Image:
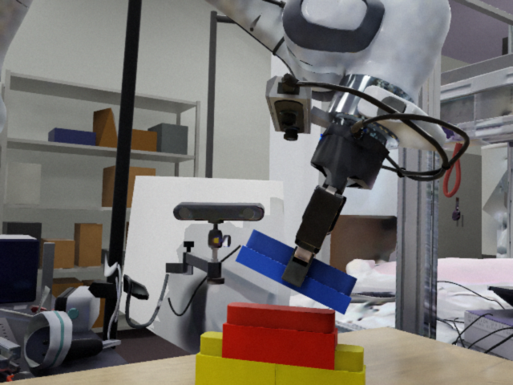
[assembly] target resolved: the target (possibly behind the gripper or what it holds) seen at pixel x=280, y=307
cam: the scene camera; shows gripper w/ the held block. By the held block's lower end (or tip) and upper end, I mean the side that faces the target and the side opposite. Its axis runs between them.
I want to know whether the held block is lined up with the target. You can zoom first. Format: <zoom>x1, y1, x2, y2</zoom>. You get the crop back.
<zoom>100, 125, 360, 385</zoom>
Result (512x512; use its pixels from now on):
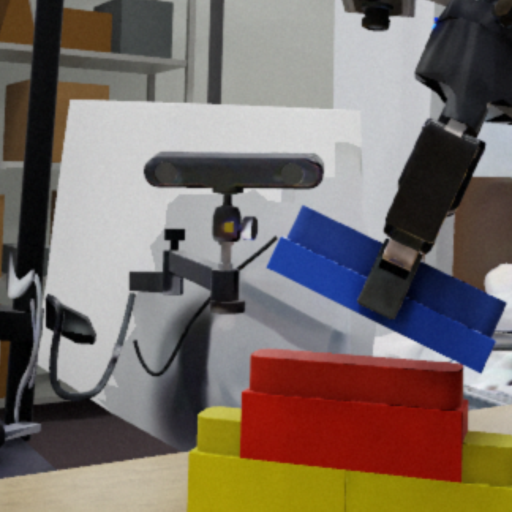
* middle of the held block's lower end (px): [372, 318]
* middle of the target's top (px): [355, 359]
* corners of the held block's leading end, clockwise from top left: [265, 267], [274, 267], [477, 367], [481, 374]
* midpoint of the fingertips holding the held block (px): [377, 307]
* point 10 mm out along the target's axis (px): [355, 341]
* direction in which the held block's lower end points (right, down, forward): [-0.43, 0.90, -0.07]
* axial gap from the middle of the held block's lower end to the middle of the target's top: 28 mm
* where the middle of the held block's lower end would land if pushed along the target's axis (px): [371, 368]
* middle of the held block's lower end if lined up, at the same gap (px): [356, 311]

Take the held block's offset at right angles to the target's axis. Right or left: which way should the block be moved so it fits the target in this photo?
left

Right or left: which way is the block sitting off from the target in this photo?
right

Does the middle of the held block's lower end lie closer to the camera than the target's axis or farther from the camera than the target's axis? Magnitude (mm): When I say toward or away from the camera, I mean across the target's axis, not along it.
Can't tell exactly from this view: probably between 31 mm closer and 11 mm closer. A closer look or another angle would help.

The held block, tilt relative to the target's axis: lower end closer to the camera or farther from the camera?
closer

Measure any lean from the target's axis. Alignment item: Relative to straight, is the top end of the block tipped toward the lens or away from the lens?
The top end is tipped 3.2° away from the lens.

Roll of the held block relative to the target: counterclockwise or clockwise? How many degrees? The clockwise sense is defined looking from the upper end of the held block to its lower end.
7.6° counterclockwise

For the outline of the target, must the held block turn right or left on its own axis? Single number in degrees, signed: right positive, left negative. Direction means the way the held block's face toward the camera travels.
-7.6

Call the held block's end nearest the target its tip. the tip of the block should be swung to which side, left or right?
right

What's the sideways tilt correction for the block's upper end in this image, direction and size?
Left, 24.0°
